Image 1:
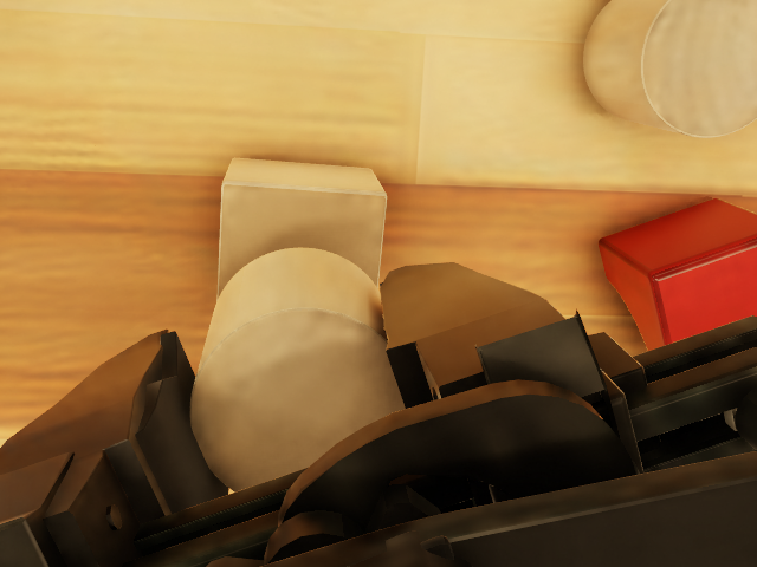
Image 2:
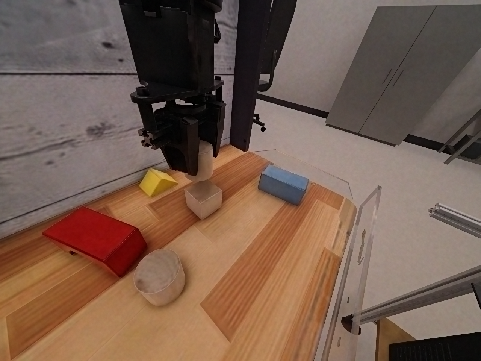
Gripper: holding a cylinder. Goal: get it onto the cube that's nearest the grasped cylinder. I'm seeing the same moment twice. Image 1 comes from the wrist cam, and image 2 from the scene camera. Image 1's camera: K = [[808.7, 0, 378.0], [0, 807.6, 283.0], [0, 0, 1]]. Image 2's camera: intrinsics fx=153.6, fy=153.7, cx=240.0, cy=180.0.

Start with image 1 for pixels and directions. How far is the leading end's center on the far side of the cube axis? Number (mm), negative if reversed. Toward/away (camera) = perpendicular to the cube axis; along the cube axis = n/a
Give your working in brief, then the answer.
Image 1: leading end at [301, 332], cube at [300, 266]
Image 2: leading end at [198, 172], cube at [203, 189]
Let g be the gap along the axis, d the offset away from image 1's camera, and s the offset to the right in image 1
s ≈ -0.5 mm
In image 1 it looks 10.9 mm out along the axis: 0.27 g + 0.96 d + 0.01 s = 10.9
In image 2 it looks 17.4 mm out along the axis: 0.73 g + 0.5 d - 0.46 s = 17.4
Solving: g = 19.5 mm, d = 5.9 mm
=> 5.9
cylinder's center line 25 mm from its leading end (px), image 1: [303, 398]
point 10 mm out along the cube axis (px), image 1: [301, 281]
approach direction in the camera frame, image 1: [-0.11, -0.29, 0.95]
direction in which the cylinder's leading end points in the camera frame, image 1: [-0.10, -0.30, 0.95]
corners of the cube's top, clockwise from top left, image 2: [183, 188], [205, 177], [222, 189], [200, 203]
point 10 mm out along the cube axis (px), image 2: [202, 182]
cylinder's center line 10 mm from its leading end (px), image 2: [198, 164]
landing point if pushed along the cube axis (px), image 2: [199, 186]
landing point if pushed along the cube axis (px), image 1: [299, 295]
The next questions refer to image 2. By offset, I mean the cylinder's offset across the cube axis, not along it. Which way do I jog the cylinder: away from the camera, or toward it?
toward
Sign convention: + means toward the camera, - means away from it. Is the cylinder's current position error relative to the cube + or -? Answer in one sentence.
The error is -.
